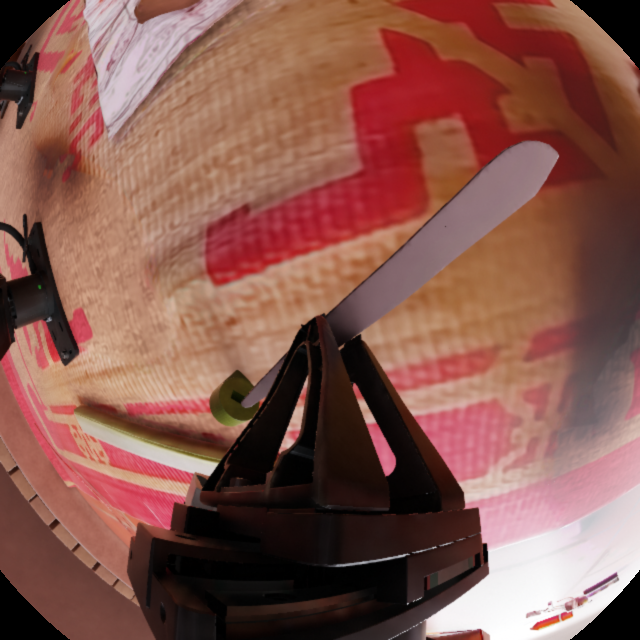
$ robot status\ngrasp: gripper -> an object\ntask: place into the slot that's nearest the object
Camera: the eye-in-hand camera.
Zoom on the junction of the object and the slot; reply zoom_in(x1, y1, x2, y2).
zoom_in(210, 350, 310, 450)
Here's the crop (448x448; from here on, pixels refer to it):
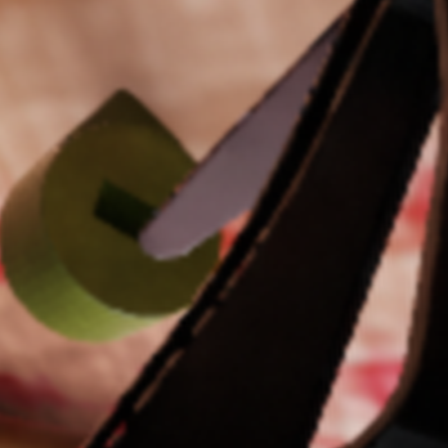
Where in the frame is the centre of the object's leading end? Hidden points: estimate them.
[149, 251]
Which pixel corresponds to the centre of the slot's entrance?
[136, 218]
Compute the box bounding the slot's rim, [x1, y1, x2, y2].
[90, 178, 180, 258]
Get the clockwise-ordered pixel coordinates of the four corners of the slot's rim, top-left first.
[104, 178], [180, 222], [168, 258], [90, 214]
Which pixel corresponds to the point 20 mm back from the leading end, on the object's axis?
[221, 195]
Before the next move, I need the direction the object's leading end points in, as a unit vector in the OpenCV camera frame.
[-0.64, 0.57, 0.52]
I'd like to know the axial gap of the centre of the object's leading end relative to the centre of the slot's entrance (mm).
2.1
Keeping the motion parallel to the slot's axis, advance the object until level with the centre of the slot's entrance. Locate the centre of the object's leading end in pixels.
[142, 255]
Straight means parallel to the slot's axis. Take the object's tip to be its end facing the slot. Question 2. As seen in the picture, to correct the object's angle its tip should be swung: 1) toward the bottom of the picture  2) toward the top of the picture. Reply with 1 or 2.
2
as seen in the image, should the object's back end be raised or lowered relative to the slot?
it should be lowered.
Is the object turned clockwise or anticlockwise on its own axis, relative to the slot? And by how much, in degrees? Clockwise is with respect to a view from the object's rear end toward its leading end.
6 degrees anticlockwise
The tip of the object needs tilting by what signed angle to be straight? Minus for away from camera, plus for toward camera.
-3°
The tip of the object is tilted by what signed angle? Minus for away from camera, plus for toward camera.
+3°
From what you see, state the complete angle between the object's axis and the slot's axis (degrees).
6
